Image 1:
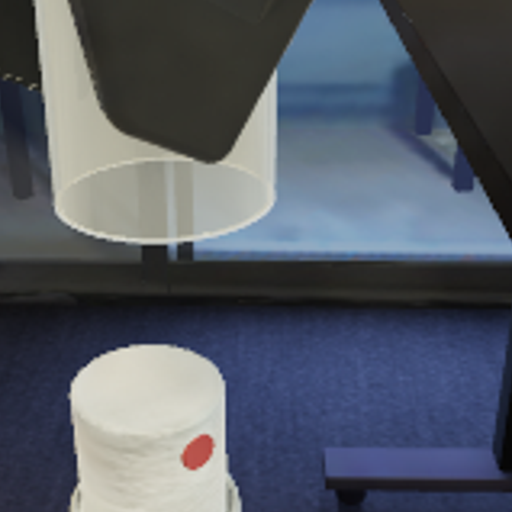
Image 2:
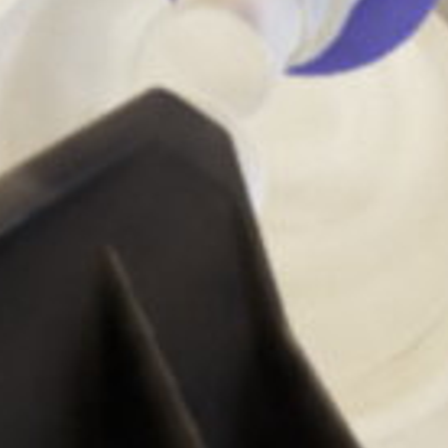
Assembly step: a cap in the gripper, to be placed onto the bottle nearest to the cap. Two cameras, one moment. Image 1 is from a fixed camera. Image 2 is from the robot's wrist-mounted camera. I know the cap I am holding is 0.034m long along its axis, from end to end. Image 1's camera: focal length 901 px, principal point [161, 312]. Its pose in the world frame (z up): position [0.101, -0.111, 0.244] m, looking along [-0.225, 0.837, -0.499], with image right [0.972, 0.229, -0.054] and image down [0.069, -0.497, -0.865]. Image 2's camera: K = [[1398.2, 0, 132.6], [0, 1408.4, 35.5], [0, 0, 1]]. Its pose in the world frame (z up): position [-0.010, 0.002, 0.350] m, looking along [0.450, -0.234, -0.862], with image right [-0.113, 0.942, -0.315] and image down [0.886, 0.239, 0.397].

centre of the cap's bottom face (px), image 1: [164, 196]
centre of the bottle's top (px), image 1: [147, 383]
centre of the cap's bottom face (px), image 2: [176, 168]
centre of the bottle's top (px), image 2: [210, 69]
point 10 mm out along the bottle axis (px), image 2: [189, 102]
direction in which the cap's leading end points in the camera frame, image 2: [0.31, -0.41, 0.86]
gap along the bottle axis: 2.16 cm
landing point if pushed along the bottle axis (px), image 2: [223, 90]
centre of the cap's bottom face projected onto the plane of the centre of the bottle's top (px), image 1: [174, 374]
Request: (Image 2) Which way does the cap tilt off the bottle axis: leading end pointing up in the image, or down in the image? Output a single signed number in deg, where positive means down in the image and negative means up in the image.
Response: -1
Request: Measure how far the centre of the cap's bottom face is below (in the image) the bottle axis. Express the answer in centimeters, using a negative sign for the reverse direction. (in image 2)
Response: 0.29
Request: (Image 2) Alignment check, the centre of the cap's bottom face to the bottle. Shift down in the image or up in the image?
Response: up
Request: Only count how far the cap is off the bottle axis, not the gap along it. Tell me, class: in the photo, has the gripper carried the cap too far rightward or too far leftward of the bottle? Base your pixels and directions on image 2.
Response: It has carried it too far rightward.
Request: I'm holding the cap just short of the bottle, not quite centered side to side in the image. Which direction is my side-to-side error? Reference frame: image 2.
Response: Rightward.
